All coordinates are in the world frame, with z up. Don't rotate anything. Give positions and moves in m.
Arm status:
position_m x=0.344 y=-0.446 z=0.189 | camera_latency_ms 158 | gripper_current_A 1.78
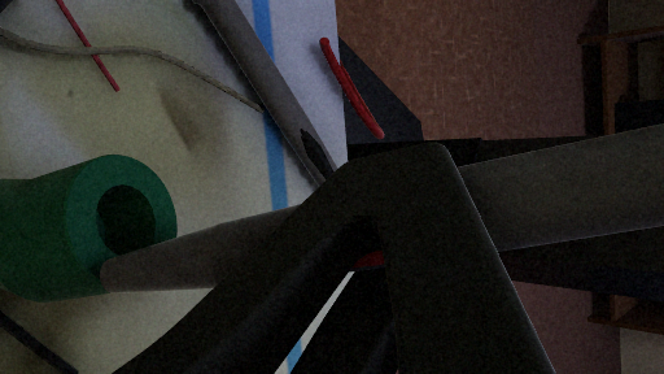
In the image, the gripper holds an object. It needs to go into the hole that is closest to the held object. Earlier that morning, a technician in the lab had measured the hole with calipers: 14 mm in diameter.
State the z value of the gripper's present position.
0.189
